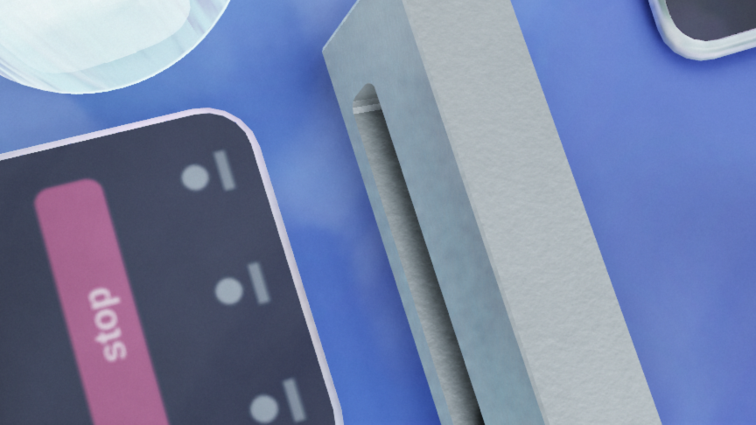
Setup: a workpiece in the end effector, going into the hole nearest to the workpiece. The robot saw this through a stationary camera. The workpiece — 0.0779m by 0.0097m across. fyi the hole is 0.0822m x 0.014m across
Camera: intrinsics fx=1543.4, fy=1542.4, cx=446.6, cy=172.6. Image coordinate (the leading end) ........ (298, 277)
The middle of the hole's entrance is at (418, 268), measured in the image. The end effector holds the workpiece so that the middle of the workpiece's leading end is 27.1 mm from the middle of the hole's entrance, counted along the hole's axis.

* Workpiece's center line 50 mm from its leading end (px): (48, 345)
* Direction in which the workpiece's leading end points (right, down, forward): [0.93, -0.24, 0.29]
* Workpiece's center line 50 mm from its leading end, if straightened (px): (50, 331)
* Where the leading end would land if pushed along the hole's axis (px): (418, 251)

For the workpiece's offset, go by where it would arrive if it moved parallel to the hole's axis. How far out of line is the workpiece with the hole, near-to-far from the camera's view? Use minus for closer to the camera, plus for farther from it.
-1.7 mm

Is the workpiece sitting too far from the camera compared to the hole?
No

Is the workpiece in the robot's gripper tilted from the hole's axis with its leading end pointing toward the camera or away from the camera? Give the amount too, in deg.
Toward, 11 degrees

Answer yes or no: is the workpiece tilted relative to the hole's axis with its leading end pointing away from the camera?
No

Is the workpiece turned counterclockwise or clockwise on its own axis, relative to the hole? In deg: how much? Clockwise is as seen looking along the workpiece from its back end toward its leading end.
0 degrees

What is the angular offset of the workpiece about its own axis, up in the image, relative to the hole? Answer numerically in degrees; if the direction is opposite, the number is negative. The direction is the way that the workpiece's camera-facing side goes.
0

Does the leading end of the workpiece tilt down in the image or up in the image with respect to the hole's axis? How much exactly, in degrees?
Up, 3 degrees
